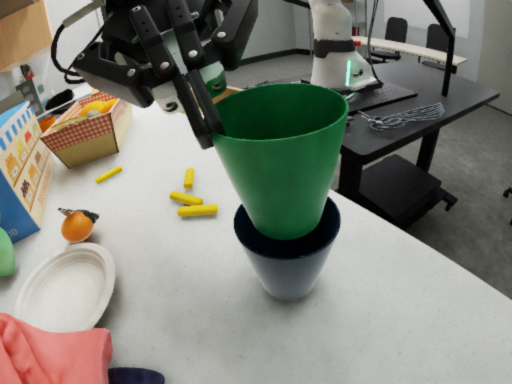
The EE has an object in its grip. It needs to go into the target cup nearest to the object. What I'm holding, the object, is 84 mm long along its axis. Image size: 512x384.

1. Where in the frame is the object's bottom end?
(286, 212)

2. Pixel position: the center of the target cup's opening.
(287, 216)

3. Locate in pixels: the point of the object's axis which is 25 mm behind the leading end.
(283, 186)

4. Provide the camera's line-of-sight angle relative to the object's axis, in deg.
44

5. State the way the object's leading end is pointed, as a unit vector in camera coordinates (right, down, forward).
[0.15, 0.75, 0.64]

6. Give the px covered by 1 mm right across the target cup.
1.4

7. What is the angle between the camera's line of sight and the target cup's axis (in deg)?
46

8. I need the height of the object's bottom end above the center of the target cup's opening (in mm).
3.1

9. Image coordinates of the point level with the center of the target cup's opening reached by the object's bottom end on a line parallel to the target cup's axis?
(286, 215)

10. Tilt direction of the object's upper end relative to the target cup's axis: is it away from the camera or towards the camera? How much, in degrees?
2° towards

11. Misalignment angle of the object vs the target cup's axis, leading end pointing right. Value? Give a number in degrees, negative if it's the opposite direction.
2

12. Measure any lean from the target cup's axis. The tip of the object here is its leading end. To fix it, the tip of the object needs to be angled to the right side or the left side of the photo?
It needs to be angled to the left side.

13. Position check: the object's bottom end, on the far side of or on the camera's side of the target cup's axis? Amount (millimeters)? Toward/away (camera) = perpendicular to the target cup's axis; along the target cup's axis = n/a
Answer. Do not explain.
0.4 mm to the far side

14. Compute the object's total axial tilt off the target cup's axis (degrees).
3
